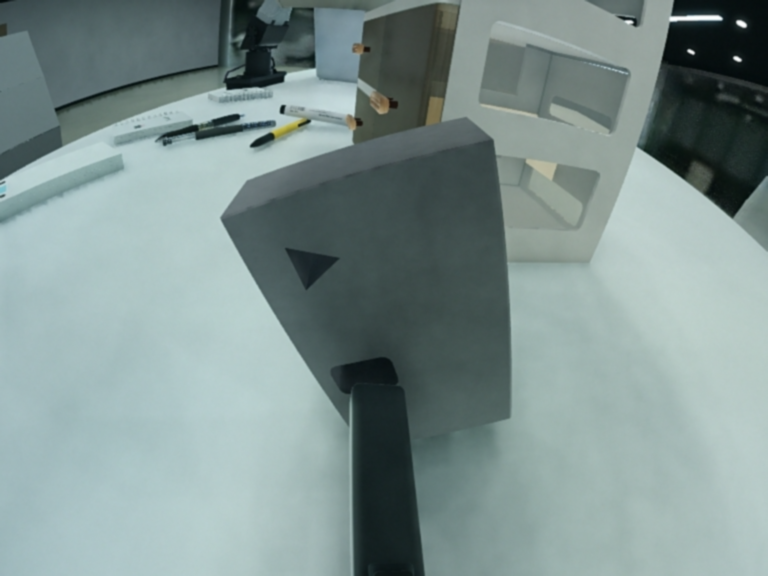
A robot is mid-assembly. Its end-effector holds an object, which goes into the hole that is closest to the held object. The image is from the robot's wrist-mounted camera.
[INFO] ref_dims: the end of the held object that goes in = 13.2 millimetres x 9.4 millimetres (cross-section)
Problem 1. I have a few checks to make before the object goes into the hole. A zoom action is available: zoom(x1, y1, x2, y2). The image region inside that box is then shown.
zoom(230, 236, 570, 576)
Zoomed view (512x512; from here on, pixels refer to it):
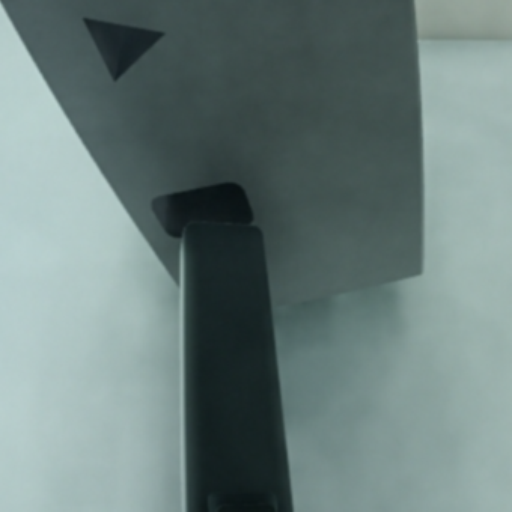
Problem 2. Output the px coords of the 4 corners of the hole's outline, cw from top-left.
(145, 198), (239, 179), (257, 223), (170, 240)
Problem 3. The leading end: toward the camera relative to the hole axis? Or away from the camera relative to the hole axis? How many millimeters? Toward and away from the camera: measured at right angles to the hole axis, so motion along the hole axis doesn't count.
Away, 2.0 mm
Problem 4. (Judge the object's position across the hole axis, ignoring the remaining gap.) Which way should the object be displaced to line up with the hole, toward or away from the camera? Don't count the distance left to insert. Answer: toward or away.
toward
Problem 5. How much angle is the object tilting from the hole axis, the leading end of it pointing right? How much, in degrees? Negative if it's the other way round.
0
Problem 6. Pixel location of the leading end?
(220, 234)
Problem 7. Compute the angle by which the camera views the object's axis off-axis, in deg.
53°
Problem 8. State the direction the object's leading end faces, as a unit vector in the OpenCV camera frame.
[-0.05, -0.60, 0.80]
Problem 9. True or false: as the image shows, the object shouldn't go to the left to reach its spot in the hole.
False
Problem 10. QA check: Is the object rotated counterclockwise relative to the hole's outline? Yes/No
No
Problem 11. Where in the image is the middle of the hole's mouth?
(202, 212)
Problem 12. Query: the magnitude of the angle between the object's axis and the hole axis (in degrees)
1°
